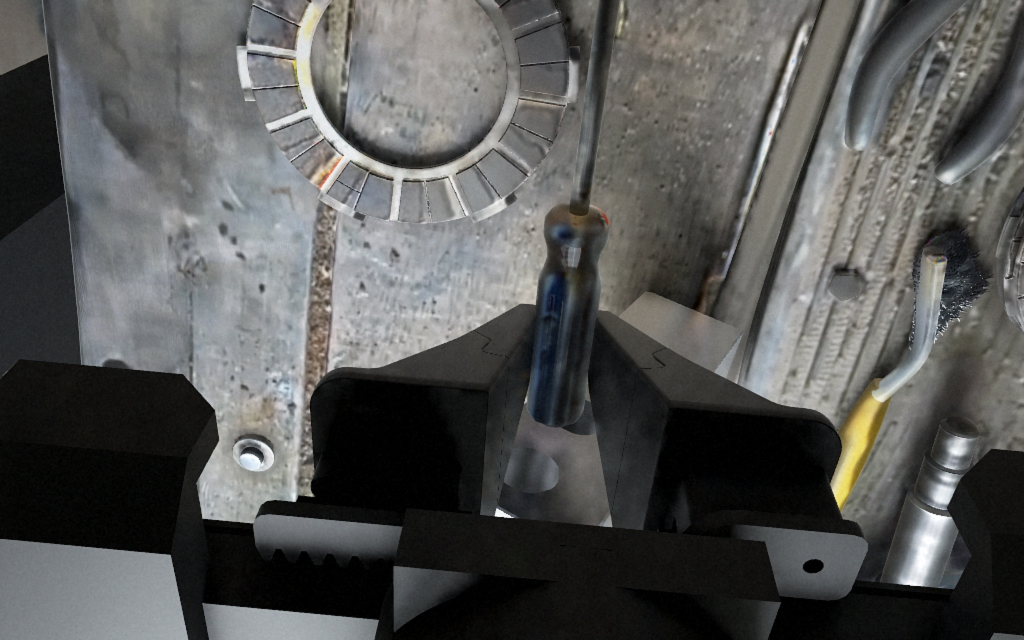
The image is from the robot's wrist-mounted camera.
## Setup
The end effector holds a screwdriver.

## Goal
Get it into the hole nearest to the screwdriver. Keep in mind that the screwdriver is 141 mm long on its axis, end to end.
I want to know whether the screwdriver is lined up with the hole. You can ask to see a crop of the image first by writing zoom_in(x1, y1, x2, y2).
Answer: zoom_in(370, 250, 690, 570)
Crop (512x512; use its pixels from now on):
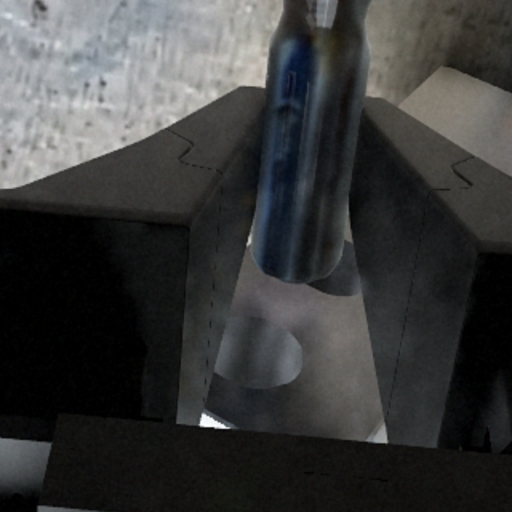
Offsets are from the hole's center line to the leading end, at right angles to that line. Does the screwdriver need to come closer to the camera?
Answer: No.
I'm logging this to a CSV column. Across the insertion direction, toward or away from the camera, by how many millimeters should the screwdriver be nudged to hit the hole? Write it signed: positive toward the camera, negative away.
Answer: -7.1
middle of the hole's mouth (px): (333, 264)
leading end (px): (292, 266)
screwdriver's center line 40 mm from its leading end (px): (321, 45)
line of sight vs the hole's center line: 54.1°
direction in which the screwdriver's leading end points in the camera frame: [-0.08, 0.85, 0.52]
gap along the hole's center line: 0.0027 m
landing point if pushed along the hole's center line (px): (289, 279)
